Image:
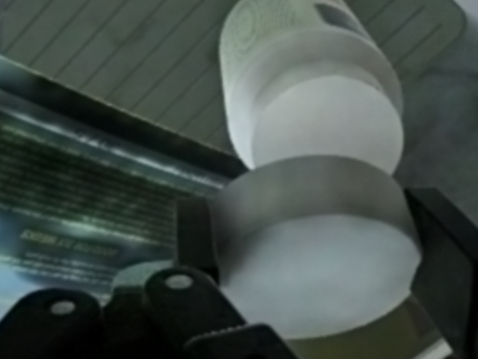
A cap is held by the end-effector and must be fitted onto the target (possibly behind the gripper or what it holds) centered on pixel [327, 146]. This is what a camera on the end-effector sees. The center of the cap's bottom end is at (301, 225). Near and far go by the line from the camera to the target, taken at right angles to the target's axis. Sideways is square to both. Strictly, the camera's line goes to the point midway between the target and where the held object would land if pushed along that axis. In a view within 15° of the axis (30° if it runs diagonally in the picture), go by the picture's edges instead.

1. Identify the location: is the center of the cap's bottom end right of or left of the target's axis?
Left
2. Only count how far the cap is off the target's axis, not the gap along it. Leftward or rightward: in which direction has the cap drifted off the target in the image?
Leftward
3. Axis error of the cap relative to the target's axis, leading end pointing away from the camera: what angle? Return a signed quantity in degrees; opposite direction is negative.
-20
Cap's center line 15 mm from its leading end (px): (313, 280)
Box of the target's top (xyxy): [251, 76, 404, 211]
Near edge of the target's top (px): (306, 79)
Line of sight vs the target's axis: 27°
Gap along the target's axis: 36 mm
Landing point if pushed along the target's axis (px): (283, 156)
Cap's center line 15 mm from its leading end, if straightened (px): (311, 262)
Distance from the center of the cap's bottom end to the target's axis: 12 mm
